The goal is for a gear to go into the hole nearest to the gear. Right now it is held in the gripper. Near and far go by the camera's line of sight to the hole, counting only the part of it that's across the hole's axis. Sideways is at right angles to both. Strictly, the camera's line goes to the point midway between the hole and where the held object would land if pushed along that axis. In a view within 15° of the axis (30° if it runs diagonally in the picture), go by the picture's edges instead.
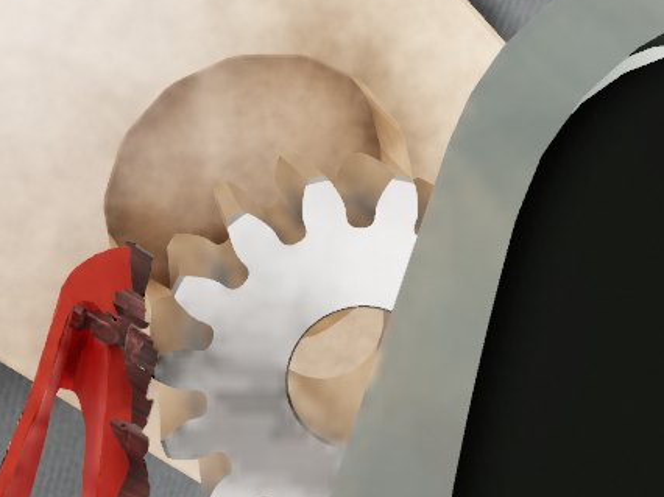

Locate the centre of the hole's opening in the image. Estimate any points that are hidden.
(266, 209)
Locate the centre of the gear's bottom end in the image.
(324, 320)
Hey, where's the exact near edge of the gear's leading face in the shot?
(233, 174)
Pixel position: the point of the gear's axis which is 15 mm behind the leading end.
(343, 351)
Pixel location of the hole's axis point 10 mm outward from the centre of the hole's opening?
(283, 237)
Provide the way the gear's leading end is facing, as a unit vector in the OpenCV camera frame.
[-0.21, -0.24, 0.95]
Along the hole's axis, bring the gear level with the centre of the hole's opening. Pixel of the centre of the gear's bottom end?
(285, 255)
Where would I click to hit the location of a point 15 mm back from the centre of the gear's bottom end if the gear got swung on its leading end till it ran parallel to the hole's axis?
(359, 378)
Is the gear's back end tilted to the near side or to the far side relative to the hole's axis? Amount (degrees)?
15° to the near side
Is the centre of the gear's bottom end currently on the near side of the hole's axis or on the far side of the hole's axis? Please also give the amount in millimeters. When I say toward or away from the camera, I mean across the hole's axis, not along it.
7.6 mm to the far side
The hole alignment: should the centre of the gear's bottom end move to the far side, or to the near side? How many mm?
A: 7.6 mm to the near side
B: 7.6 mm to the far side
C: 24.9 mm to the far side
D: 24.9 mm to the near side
A
